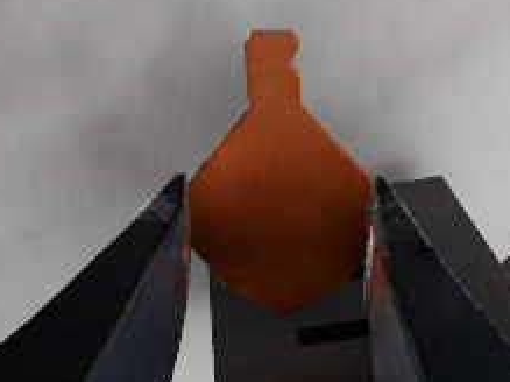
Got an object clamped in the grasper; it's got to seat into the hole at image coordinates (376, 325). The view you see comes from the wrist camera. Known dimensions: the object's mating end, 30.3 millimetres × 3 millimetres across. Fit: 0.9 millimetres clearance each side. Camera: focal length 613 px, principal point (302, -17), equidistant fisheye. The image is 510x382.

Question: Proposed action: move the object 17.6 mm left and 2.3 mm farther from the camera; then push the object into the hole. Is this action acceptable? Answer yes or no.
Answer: No. That move goes the wrong way. Roll the object 8 degrees counterclockwise, as seen from its tail end. Shift the object 17.6 mm right and 2.3 mm farther from the camera. Then guide it straight in.

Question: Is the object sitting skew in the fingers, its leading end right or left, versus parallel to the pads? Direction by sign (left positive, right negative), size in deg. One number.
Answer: -1

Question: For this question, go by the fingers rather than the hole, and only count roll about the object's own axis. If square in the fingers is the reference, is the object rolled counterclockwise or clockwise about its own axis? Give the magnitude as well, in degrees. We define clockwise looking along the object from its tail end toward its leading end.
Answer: 2 degrees counterclockwise
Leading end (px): (286, 312)
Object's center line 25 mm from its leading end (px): (280, 212)
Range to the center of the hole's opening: 12.9 cm
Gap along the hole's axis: 6.6 mm
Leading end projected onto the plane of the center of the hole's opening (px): (287, 335)
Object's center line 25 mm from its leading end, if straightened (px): (278, 211)
